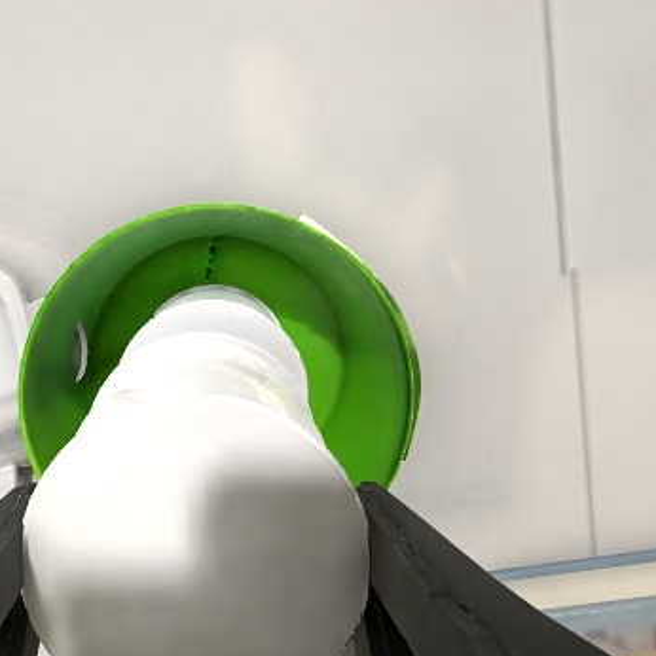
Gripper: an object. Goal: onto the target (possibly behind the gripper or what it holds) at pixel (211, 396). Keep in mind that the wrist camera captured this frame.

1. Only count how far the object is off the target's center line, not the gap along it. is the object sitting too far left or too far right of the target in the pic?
too far left

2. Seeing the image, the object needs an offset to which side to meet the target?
The right

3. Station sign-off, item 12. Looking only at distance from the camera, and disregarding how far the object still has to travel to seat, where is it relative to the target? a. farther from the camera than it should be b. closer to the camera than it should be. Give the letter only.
a

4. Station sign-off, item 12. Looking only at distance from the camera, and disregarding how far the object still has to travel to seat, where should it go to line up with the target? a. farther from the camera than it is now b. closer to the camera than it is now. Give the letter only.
b
